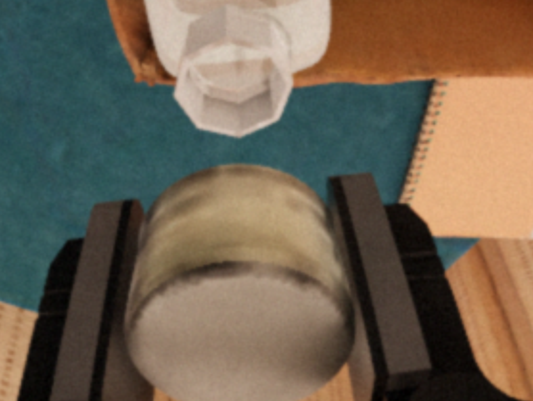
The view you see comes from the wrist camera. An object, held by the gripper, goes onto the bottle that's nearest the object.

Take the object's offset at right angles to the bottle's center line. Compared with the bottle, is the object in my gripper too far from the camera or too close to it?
It's too far from the camera.
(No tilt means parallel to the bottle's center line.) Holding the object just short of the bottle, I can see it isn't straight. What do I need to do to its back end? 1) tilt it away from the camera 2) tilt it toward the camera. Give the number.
1
